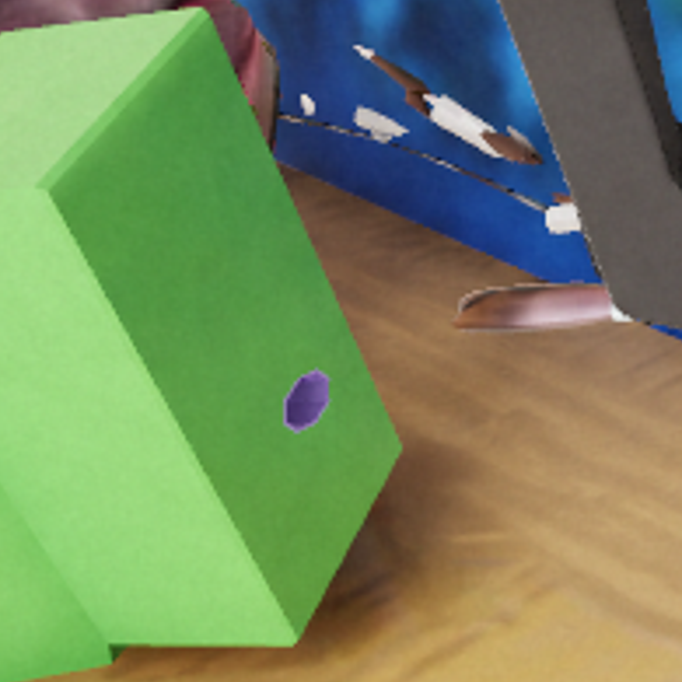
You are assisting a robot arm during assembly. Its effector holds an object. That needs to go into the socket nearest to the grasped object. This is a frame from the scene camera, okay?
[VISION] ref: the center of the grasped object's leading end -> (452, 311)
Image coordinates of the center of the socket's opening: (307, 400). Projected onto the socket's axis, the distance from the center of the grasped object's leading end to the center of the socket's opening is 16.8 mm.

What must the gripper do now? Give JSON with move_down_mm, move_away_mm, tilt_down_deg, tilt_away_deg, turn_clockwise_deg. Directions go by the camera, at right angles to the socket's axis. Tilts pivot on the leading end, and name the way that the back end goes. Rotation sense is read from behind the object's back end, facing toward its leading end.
{"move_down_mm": 7.9, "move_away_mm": -0.3, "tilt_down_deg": 0, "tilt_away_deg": -5, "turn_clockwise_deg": 0}
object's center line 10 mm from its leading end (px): (550, 305)
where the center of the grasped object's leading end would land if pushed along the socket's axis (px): (301, 321)
